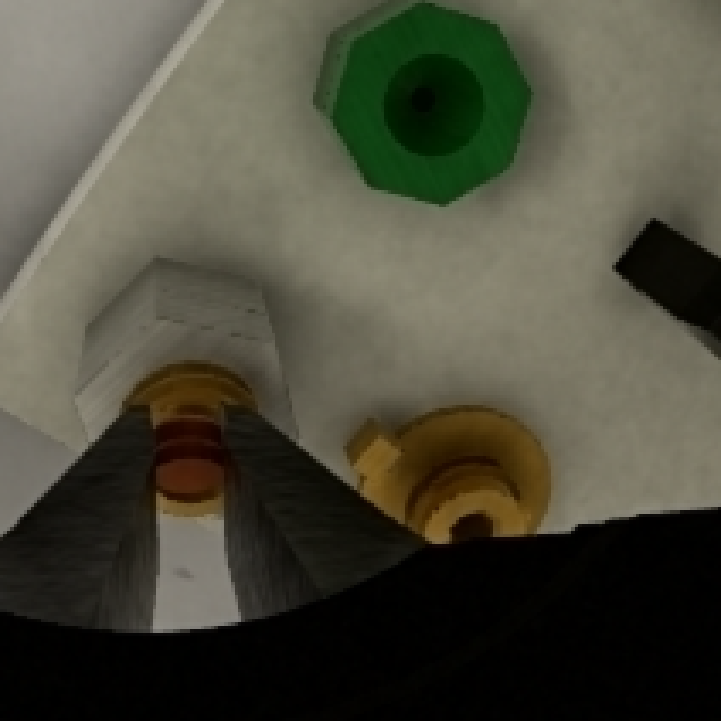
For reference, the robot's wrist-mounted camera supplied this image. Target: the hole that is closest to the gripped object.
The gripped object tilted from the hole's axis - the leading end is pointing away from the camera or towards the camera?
towards
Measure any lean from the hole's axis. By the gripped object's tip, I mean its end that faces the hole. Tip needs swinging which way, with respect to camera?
Away from the camera.
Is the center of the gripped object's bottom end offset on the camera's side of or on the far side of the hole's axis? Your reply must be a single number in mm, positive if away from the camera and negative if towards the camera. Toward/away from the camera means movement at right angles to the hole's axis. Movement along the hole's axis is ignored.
-8.1
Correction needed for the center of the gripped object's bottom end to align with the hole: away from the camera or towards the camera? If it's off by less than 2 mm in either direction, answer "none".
away
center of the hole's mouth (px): [191, 462]
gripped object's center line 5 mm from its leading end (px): [187, 463]
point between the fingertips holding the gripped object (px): [188, 449]
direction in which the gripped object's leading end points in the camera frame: [-0.06, -0.84, 0.54]
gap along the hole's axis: 6.0 mm
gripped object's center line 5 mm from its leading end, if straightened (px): [187, 449]
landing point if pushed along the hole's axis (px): [185, 414]
